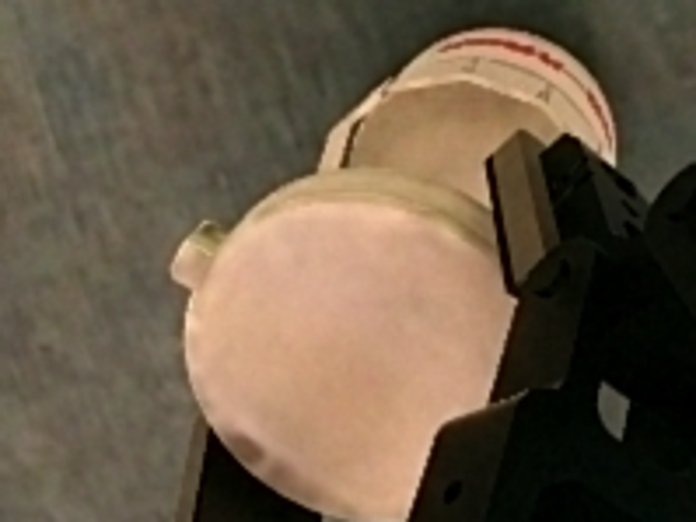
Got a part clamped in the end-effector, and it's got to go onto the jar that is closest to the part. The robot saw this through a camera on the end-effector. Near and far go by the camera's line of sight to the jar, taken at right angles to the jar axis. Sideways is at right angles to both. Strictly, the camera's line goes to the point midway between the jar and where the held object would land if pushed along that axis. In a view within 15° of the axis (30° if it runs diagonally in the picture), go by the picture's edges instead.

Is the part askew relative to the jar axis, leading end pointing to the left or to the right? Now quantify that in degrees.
left, 1.1 degrees

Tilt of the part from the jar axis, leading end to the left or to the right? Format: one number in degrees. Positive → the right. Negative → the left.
-1.1

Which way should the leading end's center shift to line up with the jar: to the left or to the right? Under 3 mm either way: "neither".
neither

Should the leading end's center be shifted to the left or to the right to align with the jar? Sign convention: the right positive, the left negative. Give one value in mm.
+2

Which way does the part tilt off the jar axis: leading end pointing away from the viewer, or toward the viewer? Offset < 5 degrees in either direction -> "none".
none

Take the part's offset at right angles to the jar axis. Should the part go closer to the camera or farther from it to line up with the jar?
Closer

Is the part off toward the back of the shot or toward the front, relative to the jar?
Toward the back
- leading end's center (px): (382, 332)
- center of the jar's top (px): (457, 220)
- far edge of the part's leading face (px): (315, 459)
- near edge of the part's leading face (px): (456, 187)
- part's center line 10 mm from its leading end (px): (367, 362)
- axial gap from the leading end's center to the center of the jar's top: 28 mm
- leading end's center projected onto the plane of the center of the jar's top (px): (419, 262)
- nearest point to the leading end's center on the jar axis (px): (424, 287)
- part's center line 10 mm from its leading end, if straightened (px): (365, 363)
